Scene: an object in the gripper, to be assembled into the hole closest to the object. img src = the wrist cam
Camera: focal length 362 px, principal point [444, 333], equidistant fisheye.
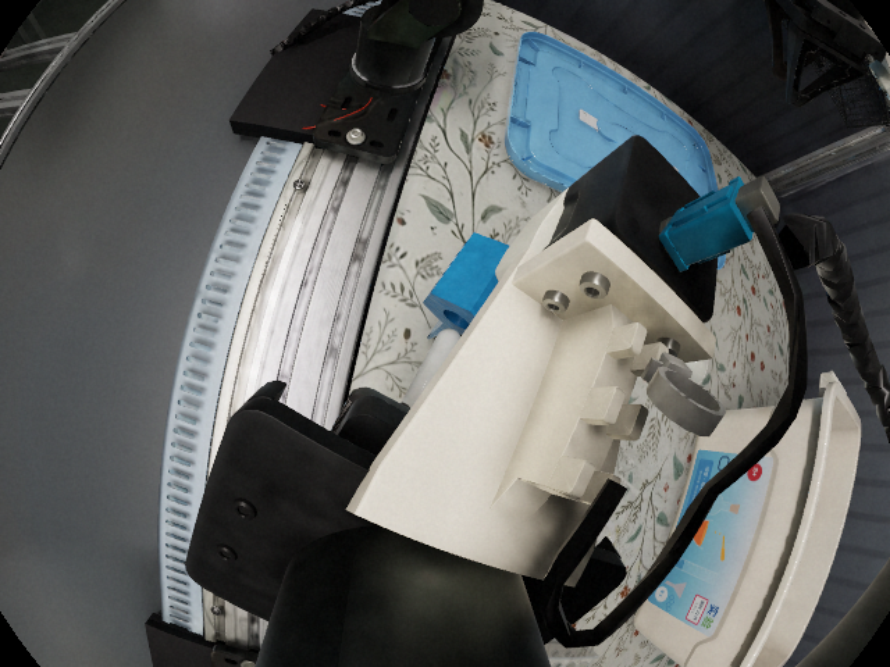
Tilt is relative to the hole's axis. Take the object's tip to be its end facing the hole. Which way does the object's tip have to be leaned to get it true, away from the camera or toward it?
Toward

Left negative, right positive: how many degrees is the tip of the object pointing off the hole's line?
-5°

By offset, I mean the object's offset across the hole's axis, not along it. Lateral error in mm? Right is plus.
1.9 mm

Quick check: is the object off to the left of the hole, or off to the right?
It's off to the right.
